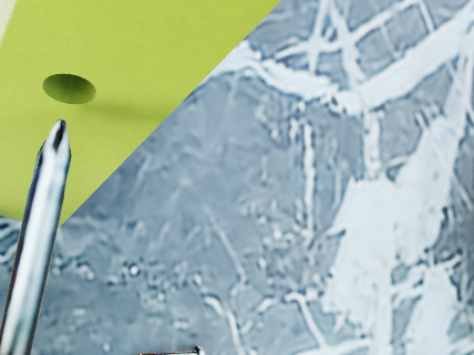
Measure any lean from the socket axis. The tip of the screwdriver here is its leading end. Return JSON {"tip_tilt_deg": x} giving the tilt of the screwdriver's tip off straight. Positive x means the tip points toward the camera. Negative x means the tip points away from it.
{"tip_tilt_deg": 6.8}

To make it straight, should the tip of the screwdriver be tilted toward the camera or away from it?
The tip should be tilted 6.8° away from the camera.

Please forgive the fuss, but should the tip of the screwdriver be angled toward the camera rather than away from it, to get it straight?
No

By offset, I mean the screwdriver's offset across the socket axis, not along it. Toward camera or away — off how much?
4.2 mm away from the camera.

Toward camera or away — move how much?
4.2 mm toward the camera.

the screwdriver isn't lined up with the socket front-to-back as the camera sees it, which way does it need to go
forward, toward the camera
